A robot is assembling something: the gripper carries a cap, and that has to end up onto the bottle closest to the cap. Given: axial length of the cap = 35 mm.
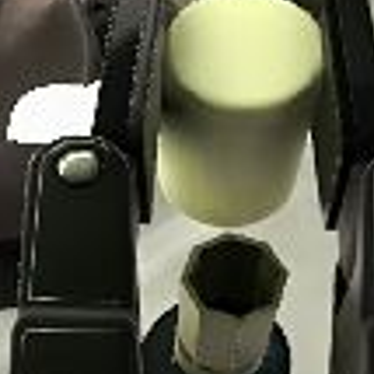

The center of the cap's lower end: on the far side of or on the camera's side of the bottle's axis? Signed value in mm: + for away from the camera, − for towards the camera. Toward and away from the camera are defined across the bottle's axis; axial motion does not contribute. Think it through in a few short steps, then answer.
Bottom at (227, 172), bottle at (235, 277)
Gap along the axis ≈ 21.9 mm
Pushed straight on, it lands at (220, 229)
Its miss has a component of 45.5 px away from the camera
Scale that way ≈ 4.31 px/mm
Offset = 45.5 / 4.31 = 10.6 mm
=> +10.6

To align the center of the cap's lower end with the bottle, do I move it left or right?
right
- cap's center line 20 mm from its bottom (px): (234, 105)
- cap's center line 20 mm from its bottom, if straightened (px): (236, 106)
